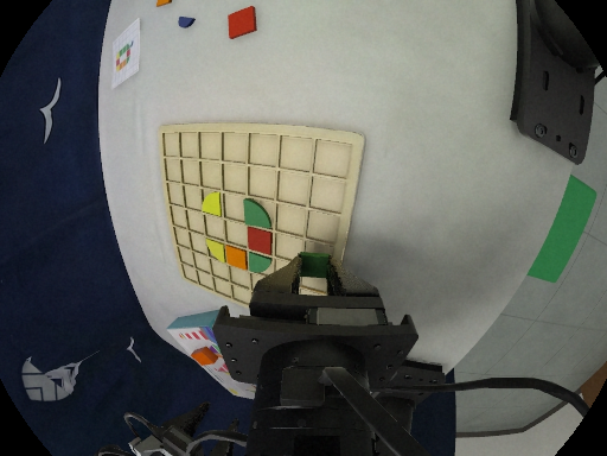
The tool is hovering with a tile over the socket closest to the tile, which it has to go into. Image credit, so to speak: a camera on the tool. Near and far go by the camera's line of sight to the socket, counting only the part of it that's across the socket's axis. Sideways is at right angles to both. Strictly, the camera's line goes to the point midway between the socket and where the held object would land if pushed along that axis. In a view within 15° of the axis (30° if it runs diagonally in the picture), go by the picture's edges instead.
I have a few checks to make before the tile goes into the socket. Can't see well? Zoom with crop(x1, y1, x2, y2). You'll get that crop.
crop(240, 210, 360, 330)
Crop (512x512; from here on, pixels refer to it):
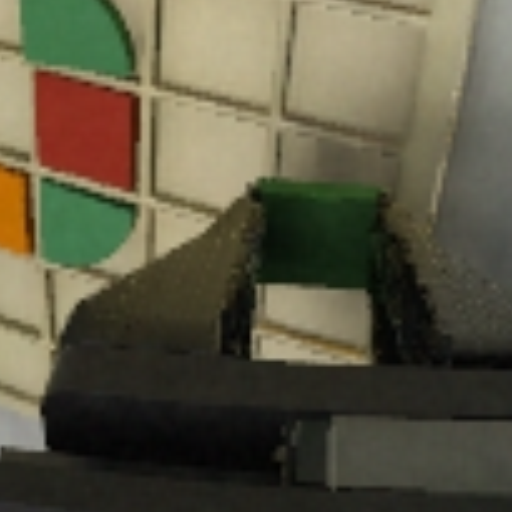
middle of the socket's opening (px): [332, 198]
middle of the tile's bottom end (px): [316, 228]
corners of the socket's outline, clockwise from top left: [277, 127], [404, 159], [384, 265], [267, 232]
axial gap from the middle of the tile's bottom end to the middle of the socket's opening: 12 mm
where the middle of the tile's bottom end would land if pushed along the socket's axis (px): [331, 198]
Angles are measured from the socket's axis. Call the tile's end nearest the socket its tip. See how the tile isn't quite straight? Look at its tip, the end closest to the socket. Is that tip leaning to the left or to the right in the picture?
Left
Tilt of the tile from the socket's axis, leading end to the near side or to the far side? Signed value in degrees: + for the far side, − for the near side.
-2
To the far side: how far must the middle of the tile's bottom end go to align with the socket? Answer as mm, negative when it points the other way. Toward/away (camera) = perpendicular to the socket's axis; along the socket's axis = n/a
0
